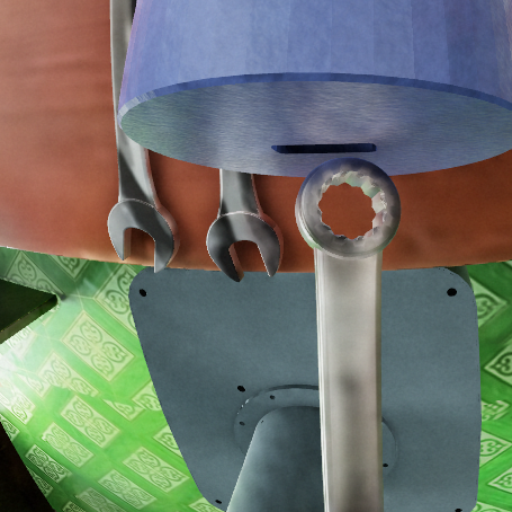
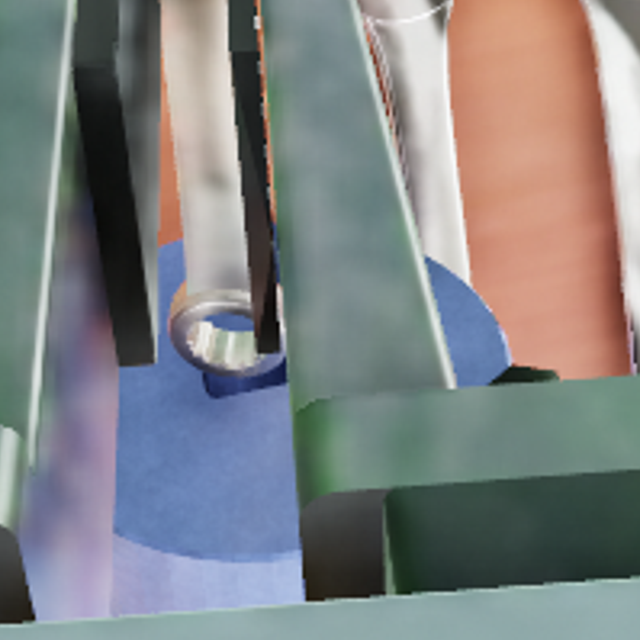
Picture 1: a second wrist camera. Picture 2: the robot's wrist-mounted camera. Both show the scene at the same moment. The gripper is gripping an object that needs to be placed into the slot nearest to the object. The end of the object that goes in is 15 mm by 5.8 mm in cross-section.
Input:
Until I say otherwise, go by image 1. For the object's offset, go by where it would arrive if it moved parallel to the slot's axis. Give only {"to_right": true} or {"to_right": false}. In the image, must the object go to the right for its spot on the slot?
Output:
{"to_right": false}
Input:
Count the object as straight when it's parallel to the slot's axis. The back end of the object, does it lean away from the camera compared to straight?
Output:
No
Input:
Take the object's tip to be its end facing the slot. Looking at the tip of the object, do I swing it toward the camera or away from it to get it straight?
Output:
Toward
